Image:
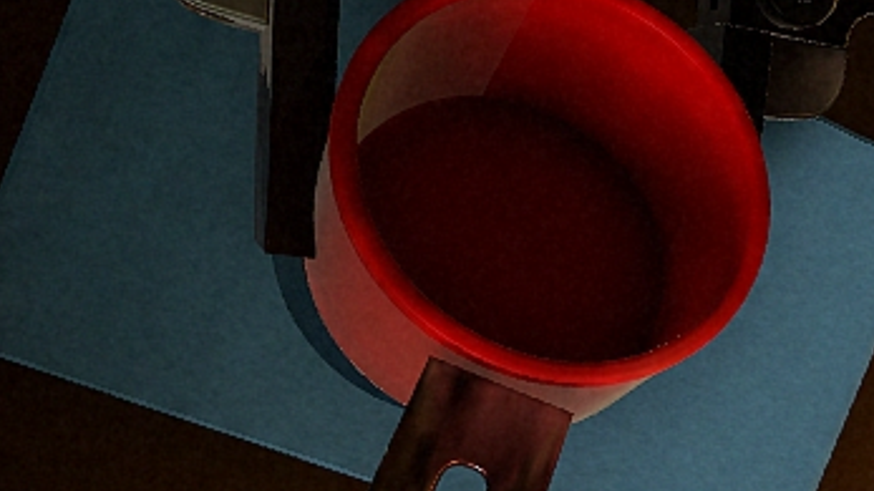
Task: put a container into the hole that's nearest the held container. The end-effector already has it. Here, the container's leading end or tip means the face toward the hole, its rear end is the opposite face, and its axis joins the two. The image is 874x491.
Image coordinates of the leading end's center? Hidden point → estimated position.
(500, 260)

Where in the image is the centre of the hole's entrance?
(462, 248)

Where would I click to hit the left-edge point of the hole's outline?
(271, 249)

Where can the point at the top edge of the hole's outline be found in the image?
(451, 69)

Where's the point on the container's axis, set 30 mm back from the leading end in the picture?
(556, 188)

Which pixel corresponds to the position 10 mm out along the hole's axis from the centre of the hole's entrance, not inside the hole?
(456, 249)

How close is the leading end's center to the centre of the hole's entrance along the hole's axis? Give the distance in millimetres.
Hard to tell when looking along the axis: about 12 to 35 mm. A look from the side would settle it.

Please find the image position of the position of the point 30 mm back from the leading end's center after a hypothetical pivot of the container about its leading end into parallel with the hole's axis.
(486, 267)

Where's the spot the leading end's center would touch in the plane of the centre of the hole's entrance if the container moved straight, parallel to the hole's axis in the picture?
(510, 255)

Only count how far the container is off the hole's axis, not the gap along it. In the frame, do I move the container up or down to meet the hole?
up

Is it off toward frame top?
No

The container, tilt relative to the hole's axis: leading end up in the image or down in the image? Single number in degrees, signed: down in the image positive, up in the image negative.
17.8

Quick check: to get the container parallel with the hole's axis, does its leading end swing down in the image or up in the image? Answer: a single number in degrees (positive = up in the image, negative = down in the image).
17.8
